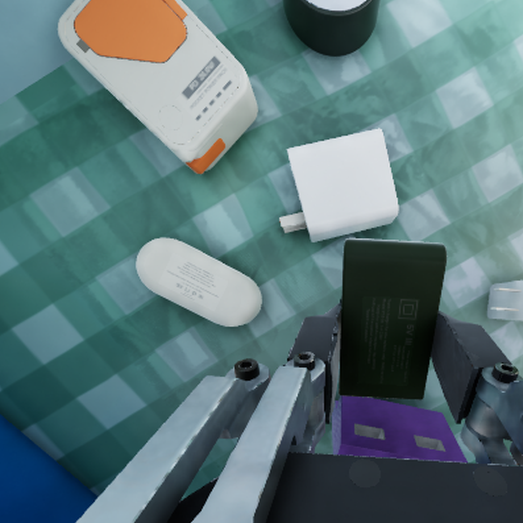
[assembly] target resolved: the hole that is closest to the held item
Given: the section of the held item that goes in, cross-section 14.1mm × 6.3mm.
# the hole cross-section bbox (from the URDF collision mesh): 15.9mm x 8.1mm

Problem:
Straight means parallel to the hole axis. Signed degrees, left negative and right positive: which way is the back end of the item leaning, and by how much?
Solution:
-12°
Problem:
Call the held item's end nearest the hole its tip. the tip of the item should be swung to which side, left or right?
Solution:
left
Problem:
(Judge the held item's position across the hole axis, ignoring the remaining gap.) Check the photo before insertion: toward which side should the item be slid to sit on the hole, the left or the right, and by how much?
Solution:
The right, 4.3 mm
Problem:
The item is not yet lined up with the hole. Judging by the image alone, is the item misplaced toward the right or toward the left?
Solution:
Toward the left
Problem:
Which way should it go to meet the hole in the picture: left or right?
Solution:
Right
